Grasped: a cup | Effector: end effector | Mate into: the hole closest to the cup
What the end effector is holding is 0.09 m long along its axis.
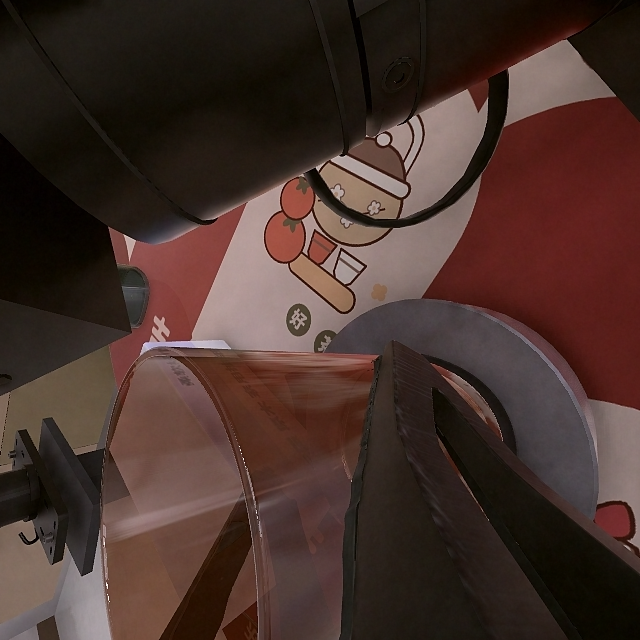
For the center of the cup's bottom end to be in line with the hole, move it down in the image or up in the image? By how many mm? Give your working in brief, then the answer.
Leading end at [411, 444], hole at [415, 442]
Gap along the axis ≈ 4.0 mm
Pushed straight in, it lands at [415, 442]
Its miss has a component of 0.1 px up in the image
Scale that way ≈ 2.71 px/mm
Offset = 0.1 / 2.71 = 0.0 mm
Final answer: 0.0 mm
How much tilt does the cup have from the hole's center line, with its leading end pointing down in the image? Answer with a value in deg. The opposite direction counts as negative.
3
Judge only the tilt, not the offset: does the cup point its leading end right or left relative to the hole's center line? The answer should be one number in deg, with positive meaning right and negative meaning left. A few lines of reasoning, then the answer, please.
Leading end at [411, 444]
50 mm back along its center line: [311, 480]
If it were straight, that would be at [329, 498]
The difference has a component of 20.6 px left
At about 3.3 px/mm, that's 20.6 / 3.3 = 6.2 mm
Its back end leans asin(6.2 / 50) = 7° that way, so its leading end points right
Final answer: 7
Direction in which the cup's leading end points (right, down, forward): [0.70, 0.07, 0.71]
